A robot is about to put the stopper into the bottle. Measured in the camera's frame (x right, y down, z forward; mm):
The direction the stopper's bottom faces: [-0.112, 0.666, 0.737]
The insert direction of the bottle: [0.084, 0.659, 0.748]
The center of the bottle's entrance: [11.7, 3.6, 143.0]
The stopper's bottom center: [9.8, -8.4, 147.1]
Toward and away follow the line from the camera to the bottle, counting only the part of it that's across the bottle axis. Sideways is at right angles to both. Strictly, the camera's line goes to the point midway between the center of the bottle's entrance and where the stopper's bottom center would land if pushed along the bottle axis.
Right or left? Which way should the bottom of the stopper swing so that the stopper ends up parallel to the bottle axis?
Right

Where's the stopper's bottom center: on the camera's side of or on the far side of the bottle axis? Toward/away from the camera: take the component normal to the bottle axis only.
Far side

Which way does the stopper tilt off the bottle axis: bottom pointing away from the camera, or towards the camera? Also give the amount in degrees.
Towards, 1 deg

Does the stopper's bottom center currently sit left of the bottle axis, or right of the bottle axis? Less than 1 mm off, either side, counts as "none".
Left
